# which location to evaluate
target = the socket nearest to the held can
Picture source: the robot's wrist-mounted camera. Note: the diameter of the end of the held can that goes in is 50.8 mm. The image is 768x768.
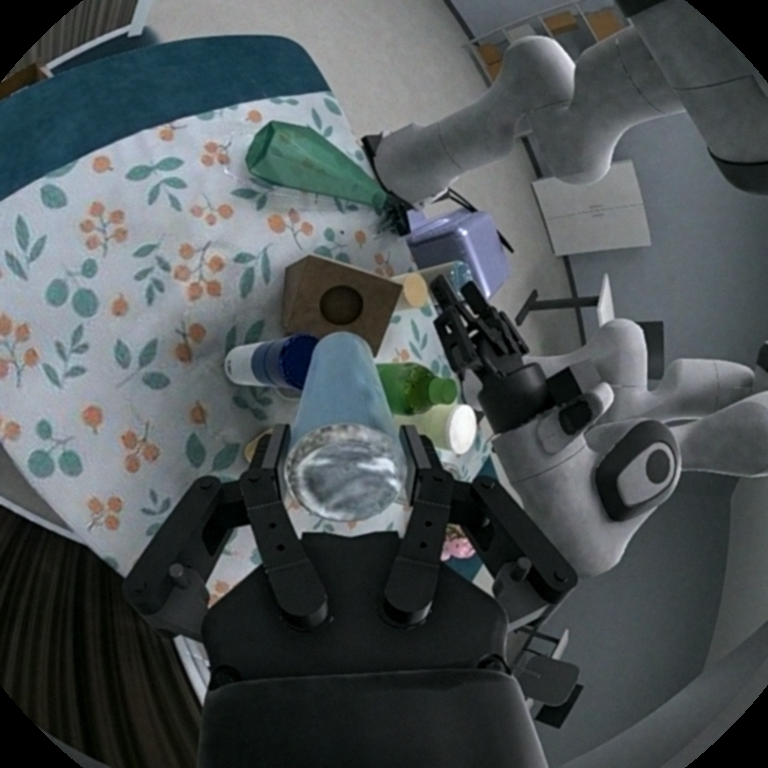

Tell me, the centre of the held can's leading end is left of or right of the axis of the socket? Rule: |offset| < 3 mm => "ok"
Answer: ok

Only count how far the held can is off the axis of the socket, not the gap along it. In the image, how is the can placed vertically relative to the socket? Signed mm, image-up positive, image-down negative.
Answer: -20 mm

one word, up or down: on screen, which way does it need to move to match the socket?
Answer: up

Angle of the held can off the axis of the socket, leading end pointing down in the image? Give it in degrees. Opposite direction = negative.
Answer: 0
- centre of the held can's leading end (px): (342, 361)
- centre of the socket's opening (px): (341, 308)
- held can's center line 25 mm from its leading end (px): (342, 373)
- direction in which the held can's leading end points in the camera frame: [-0.12, -0.41, 0.90]

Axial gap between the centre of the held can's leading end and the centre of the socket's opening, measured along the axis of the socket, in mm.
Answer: Unclear when looking along the axis: about 99 to 139 mm. A look from the side would settle it.
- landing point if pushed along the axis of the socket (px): (341, 325)
